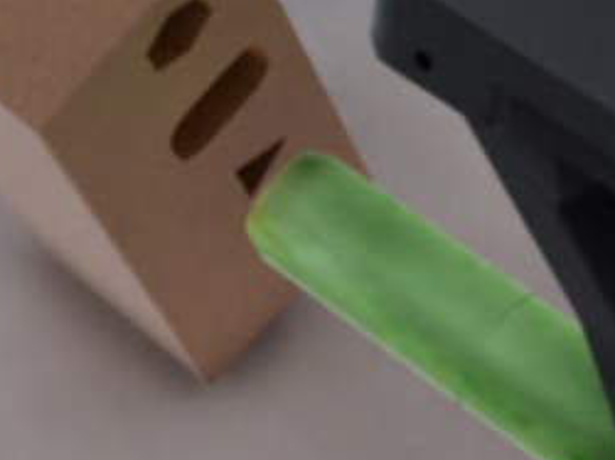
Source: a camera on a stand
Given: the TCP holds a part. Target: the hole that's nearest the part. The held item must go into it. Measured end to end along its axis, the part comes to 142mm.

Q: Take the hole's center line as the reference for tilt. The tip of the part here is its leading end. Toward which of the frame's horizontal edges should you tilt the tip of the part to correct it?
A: Toward the top edge

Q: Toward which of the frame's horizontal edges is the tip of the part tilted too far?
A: Toward the bottom edge

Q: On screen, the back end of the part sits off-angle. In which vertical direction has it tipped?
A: Up

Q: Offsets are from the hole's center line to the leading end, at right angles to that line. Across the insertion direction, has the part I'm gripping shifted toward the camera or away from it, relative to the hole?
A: It has shifted toward the camera.

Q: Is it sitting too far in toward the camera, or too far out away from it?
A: Too far in toward the camera

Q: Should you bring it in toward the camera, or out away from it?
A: Out away from it

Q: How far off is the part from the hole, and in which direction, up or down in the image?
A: 4.5 mm down
